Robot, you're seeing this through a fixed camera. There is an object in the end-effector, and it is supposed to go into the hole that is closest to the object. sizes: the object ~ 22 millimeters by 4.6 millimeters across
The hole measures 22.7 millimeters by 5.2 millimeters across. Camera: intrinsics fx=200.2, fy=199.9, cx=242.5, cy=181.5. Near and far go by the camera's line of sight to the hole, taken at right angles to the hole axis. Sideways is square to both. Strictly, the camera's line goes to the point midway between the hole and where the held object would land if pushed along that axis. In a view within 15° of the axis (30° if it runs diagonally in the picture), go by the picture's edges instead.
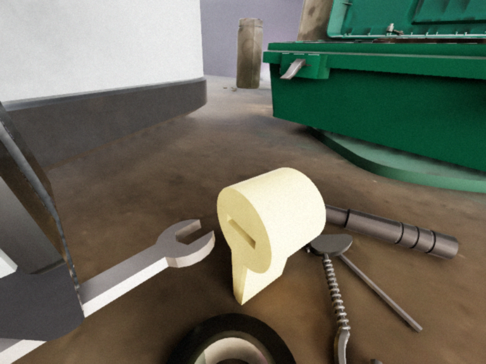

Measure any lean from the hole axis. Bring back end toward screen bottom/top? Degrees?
Toward screen top, 5°
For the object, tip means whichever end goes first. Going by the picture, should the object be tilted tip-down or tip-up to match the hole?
tip-down
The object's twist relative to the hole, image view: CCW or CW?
CCW
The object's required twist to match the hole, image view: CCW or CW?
CW
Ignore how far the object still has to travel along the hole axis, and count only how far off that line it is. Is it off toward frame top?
Yes
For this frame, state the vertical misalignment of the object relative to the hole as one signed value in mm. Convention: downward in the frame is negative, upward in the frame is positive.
+7.1 mm
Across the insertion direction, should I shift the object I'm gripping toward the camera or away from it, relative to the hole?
I should shift it away from the camera.
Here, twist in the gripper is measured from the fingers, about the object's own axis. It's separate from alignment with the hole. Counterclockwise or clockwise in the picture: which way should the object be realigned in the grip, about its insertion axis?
clockwise
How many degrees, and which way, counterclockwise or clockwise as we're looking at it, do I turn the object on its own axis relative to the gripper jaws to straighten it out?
10 degrees clockwise
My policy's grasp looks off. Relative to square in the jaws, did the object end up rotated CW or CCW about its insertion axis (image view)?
CCW
